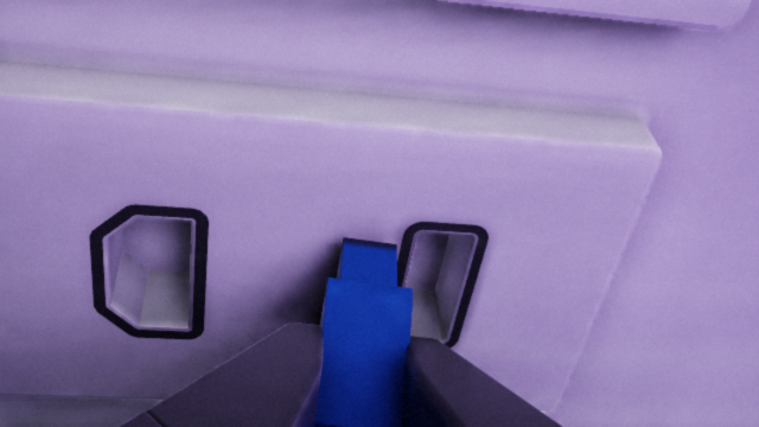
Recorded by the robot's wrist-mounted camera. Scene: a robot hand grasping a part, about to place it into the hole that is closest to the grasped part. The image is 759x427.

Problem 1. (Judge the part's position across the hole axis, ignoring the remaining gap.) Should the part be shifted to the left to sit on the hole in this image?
No
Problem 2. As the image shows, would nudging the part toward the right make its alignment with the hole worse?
No
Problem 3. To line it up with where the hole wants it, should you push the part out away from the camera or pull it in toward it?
Push out
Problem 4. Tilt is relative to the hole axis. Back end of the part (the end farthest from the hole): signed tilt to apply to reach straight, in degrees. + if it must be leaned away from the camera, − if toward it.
3°
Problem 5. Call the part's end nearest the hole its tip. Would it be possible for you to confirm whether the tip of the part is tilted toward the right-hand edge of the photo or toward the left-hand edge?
It is tilted toward the right-hand edge.
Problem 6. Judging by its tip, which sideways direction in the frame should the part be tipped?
Left
